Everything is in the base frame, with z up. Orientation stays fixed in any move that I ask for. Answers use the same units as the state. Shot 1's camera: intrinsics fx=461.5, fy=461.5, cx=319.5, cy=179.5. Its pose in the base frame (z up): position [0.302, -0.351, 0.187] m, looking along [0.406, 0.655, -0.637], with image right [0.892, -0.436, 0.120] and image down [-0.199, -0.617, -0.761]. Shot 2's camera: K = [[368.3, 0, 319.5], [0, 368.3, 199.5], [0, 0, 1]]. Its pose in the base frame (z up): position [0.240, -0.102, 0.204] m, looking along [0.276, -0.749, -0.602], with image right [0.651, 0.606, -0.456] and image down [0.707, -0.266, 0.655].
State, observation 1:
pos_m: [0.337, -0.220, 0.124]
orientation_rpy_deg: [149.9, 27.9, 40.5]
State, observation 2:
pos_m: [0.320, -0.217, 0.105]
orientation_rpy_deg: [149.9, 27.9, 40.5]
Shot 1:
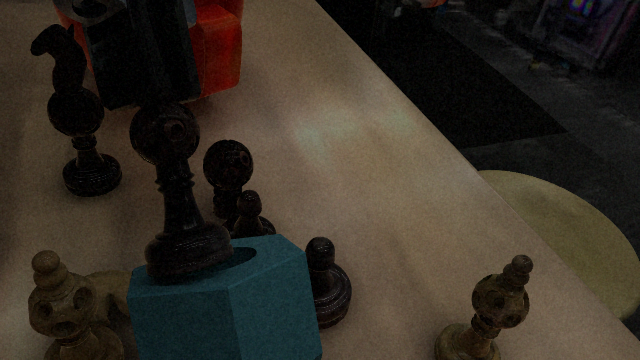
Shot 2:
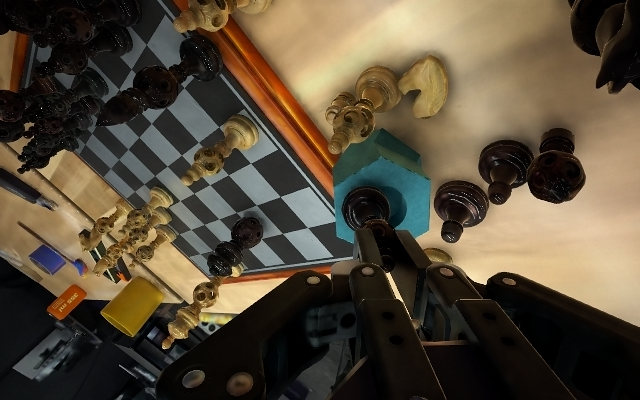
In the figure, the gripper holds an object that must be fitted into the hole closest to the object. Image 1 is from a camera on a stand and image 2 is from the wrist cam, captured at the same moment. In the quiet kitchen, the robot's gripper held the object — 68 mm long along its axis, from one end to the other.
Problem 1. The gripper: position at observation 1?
[0.337, -0.220, 0.124]
